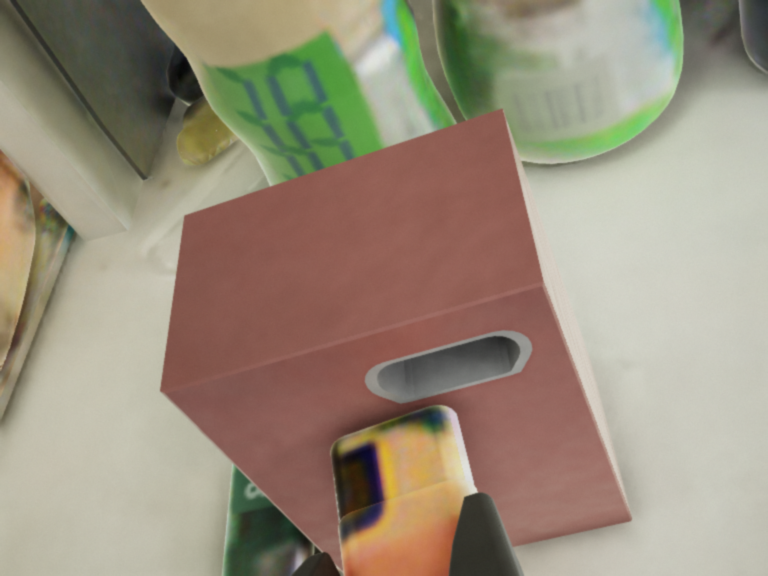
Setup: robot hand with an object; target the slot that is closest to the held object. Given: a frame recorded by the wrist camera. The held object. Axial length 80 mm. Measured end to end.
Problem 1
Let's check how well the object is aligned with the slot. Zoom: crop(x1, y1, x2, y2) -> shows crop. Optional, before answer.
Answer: crop(270, 156, 690, 576)
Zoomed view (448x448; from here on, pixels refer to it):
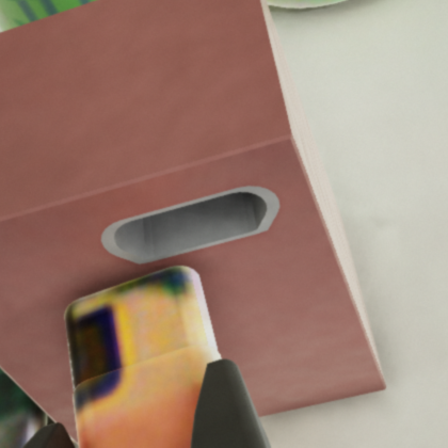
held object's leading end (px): (132, 295)
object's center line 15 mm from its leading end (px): (148, 380)
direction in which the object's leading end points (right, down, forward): [-0.15, -0.72, 0.68]
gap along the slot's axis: 2.9 mm
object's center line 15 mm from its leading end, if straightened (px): (138, 382)
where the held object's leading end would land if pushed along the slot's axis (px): (131, 279)

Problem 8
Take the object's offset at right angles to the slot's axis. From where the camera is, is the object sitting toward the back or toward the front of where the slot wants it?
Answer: back

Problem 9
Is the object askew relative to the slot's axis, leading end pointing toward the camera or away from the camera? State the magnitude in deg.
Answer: 0.7 degrees away

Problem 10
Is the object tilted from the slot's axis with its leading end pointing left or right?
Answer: left

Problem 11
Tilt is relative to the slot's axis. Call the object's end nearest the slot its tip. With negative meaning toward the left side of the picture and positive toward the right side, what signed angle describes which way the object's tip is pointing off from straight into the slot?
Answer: -5.4°

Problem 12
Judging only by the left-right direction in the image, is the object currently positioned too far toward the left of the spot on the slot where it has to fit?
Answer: Yes

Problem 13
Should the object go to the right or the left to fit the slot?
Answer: It should go to the right.
